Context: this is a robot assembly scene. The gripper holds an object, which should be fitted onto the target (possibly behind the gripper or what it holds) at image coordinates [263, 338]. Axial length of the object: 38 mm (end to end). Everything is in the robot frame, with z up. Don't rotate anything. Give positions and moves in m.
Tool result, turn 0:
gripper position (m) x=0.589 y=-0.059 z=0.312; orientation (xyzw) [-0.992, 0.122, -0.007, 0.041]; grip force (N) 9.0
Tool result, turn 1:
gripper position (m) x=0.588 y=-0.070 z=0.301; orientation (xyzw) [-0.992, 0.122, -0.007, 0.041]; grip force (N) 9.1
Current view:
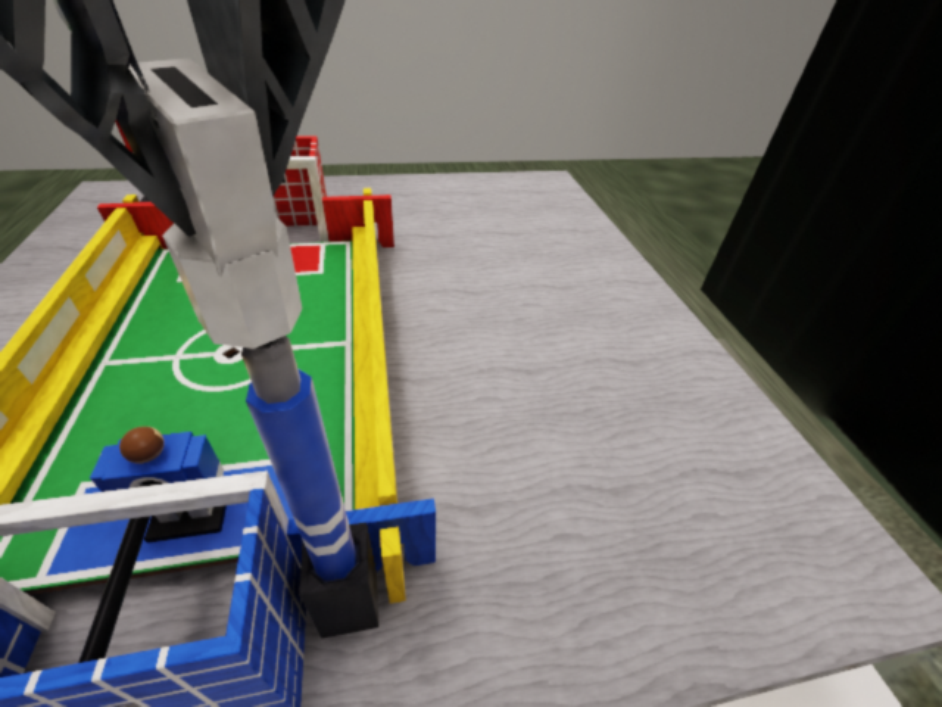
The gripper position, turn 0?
x=0.589 y=-0.059 z=0.312
